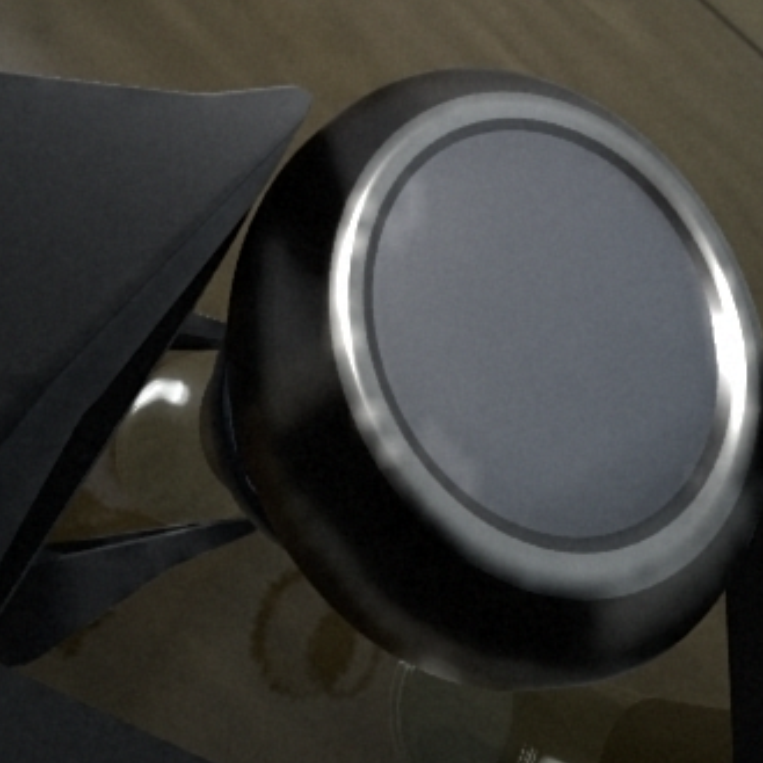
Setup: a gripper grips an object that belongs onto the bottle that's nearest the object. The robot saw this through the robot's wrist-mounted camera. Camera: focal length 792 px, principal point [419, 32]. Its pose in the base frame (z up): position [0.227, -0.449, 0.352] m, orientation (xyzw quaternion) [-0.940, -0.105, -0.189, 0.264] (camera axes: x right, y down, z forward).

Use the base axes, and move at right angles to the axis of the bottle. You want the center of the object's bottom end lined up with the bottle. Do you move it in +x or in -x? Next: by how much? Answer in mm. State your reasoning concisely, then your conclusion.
Move down in the image ≈ 2.0 mm, along [0.39, -0.92, 0.00]
Move away from the camera ≈ 12.2 mm, along [0.92, 0.39, 0.00]
x: 2.0 × 0.39 + 12.2 × 0.92 = 12.0 mm
So: 12.0 mm +x
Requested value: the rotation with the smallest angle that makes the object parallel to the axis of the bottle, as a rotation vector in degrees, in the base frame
[3, 3, 0]
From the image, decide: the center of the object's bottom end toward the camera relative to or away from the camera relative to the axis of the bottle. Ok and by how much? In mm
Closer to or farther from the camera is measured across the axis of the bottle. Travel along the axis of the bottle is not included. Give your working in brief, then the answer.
Leading end at [503, 333], bottle at [373, 387]
Gap along the axis ≈ 73.3 mm
Pushed straight on, it lands at [312, 393]
Its miss has a component of 60.8 px toward the camera
Scale that way ≈ 4.99 px/mm
Offset = 60.8 / 4.99 = 12.2 mm
So: 12.2 mm toward
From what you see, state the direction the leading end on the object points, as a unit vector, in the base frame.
[0.05, -0.05, -1.00]
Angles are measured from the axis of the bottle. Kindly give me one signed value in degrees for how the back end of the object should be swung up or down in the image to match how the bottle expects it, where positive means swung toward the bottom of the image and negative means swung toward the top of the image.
+4°
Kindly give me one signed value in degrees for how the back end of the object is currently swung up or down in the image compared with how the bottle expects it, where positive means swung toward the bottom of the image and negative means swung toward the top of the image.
-4°
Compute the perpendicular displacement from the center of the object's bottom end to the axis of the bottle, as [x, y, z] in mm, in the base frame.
[12.0, 2.9, 0.0]
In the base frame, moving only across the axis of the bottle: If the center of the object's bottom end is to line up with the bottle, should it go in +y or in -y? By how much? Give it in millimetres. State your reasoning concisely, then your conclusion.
Move down in the image ≈ 2.0 mm, along [0.39, -0.92, 0.00]
Move away from the camera ≈ 12.2 mm, along [0.92, 0.39, 0.00]
y: 2.0 × -0.92 + 12.2 × 0.39 = 2.9 mm
So: 2.9 mm +y
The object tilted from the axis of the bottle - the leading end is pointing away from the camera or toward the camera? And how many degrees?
1° away
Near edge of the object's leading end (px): [229, 413]
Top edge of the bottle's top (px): [338, 237]
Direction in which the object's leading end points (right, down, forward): [-0.37, 0.52, 0.77]
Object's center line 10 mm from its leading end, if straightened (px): [550, 318]
